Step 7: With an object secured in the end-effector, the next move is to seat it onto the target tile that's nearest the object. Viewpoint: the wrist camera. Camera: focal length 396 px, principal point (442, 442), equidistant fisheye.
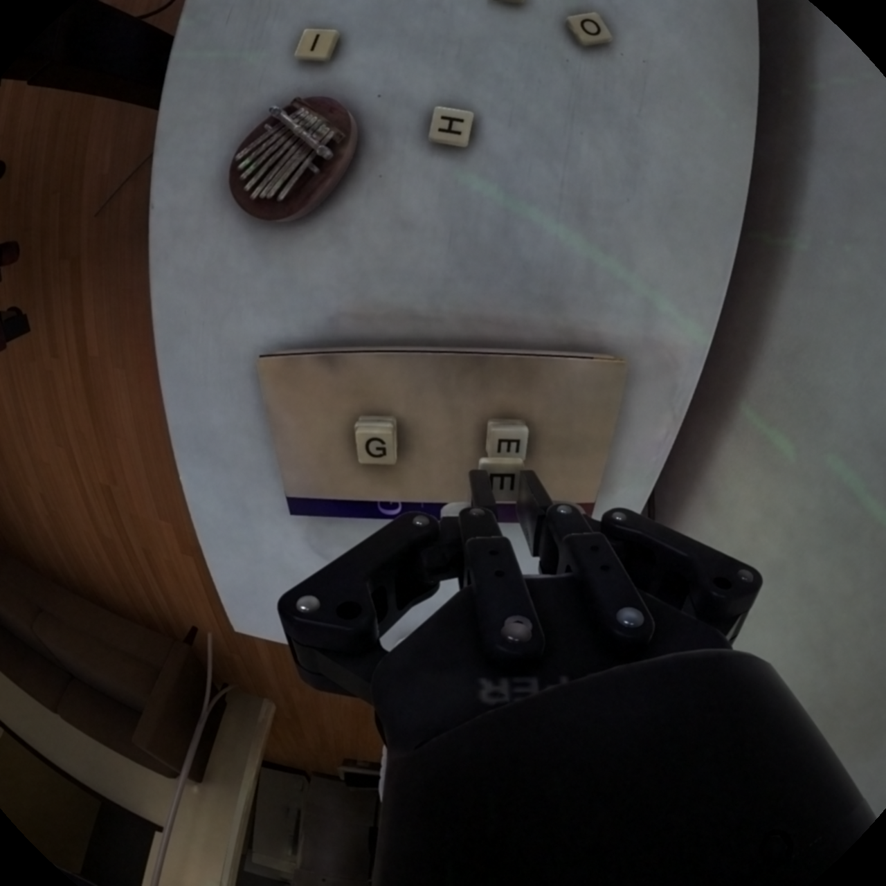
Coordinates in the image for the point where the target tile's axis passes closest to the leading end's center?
(515, 476)

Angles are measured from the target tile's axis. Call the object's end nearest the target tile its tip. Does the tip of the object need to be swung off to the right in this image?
Yes.

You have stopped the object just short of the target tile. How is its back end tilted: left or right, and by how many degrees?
Right, 5°

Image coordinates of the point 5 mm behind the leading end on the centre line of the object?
(501, 482)

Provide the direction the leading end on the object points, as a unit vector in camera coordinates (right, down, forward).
[-0.01, -0.30, 0.95]

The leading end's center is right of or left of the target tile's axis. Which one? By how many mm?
7.3 mm left

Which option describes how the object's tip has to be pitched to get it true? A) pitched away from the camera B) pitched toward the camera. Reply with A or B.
B

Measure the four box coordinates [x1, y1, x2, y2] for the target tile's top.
[488, 428, 529, 462]

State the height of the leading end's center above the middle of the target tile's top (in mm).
27.2

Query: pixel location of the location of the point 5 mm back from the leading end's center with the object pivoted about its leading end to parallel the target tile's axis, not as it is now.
(500, 484)

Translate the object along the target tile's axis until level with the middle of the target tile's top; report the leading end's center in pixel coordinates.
(493, 446)

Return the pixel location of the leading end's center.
(499, 477)
